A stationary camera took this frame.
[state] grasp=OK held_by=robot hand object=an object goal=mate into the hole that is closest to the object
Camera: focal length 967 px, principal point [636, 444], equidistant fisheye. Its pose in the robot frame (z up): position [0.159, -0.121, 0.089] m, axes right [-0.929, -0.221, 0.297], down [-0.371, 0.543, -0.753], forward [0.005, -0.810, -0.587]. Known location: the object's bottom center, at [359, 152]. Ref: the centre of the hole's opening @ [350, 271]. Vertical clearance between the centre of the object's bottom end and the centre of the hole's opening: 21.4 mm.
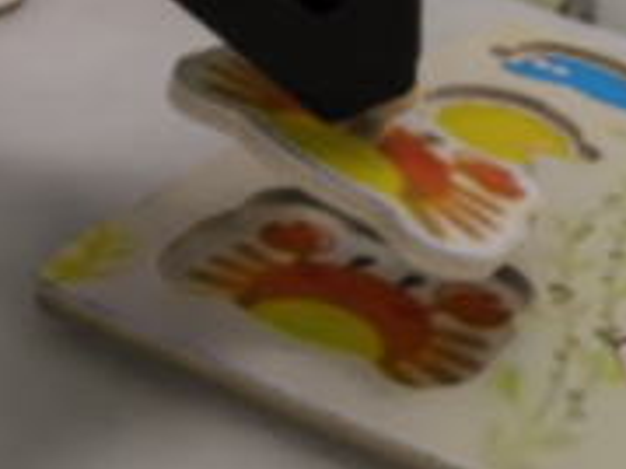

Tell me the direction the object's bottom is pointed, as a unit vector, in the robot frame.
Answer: [0.23, 0.10, -0.97]

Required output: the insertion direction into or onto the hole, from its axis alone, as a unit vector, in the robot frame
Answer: [0.00, 0.00, -1.00]

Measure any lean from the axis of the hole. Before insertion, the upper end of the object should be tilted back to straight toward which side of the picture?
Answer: Left

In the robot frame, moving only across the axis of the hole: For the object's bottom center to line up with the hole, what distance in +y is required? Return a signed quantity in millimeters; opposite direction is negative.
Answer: -1

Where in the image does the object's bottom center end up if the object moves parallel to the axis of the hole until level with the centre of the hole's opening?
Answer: [339, 270]

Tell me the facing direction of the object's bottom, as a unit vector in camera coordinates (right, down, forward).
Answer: [-0.52, 0.70, 0.49]

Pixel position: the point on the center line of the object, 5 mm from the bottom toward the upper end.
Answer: [373, 125]

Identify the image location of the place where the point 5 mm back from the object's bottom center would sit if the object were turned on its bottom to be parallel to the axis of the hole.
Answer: [365, 123]
